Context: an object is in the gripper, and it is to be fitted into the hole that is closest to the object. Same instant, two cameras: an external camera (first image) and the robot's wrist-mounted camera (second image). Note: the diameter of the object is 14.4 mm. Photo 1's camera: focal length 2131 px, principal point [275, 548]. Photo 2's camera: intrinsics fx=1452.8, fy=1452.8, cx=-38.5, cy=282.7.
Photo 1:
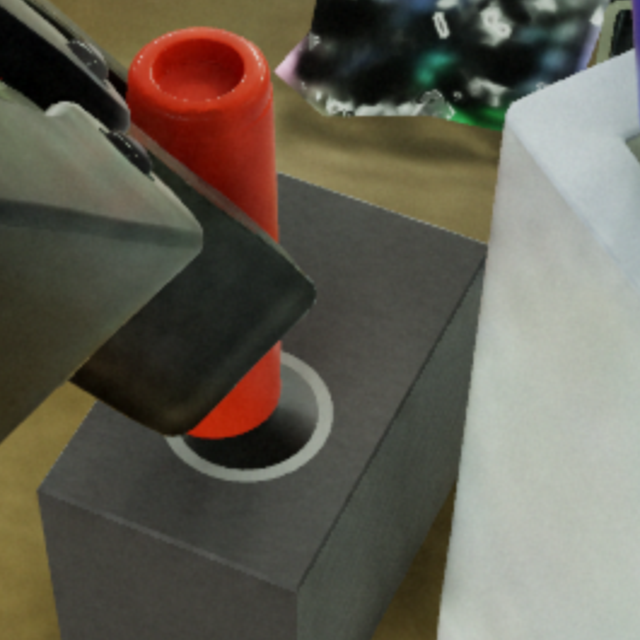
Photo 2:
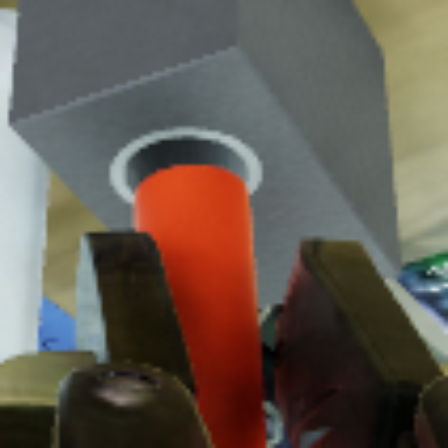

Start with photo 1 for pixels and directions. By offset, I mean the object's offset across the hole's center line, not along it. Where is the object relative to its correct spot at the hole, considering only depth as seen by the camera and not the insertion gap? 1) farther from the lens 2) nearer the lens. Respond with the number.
2
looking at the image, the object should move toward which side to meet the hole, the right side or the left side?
the right side
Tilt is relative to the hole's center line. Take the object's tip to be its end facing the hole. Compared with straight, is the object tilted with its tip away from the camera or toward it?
It's tilted with its tip toward the camera.
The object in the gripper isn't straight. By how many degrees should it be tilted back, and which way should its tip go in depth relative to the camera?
3°, tip away from the camera
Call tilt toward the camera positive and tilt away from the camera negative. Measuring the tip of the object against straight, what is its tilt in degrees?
+3°
